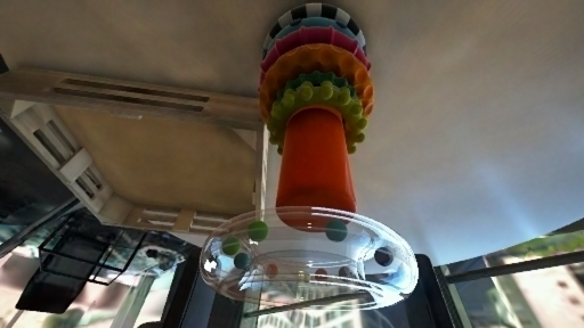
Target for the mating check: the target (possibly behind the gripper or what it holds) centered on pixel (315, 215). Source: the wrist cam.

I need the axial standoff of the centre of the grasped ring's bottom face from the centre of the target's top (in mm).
14 mm

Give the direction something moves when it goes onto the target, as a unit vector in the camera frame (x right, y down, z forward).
[0.06, -0.71, 0.70]

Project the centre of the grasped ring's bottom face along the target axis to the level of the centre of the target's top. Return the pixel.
(306, 214)

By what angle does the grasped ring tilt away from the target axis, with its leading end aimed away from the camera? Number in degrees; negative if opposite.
-6

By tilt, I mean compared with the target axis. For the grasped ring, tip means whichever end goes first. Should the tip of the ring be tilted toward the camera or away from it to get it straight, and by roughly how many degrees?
Away from the camera, 6°

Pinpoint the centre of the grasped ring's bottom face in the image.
(305, 243)

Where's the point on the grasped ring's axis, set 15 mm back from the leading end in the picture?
(304, 280)

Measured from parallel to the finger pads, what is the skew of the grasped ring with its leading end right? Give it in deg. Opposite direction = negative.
0

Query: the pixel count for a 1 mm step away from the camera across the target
1.1

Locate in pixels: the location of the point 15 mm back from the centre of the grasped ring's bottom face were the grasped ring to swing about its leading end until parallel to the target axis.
(305, 279)

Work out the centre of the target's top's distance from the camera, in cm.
11.5 cm
